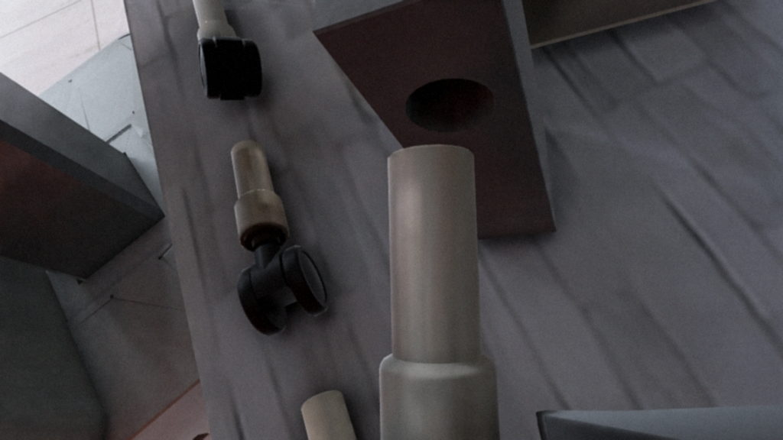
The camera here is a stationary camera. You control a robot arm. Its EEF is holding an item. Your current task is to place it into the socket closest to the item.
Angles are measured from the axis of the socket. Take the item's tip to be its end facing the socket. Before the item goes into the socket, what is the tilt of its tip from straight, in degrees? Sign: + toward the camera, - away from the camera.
+15°
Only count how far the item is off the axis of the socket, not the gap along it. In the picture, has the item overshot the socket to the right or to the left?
It has overshot to the left.
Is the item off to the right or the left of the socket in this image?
The left
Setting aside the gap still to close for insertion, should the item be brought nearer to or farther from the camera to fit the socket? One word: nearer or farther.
farther
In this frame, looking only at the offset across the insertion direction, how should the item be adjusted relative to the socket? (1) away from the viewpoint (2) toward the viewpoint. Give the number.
1
